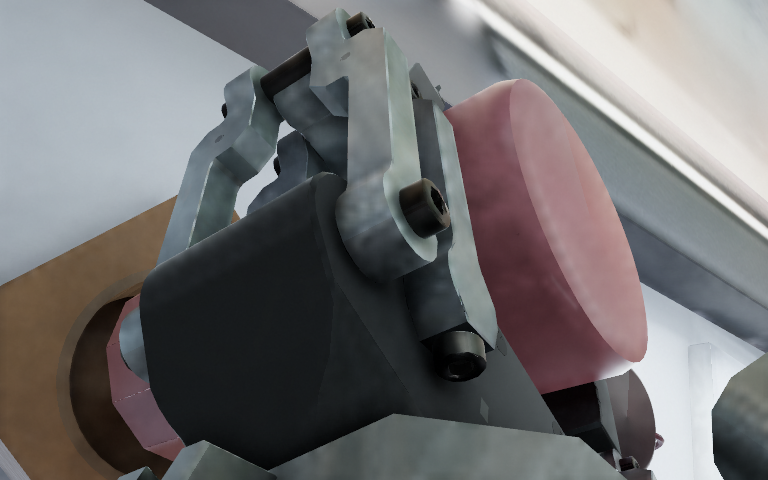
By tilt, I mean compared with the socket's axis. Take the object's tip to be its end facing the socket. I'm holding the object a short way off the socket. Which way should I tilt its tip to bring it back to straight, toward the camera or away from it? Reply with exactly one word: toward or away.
away
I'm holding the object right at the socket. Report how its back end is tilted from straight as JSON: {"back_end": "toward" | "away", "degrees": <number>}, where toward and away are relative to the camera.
{"back_end": "away", "degrees": 17}
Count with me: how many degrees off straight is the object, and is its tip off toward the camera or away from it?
17 degrees, toward the camera.
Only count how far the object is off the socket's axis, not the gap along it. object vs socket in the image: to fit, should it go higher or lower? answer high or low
low
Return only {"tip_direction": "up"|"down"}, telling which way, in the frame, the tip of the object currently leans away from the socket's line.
{"tip_direction": "down"}
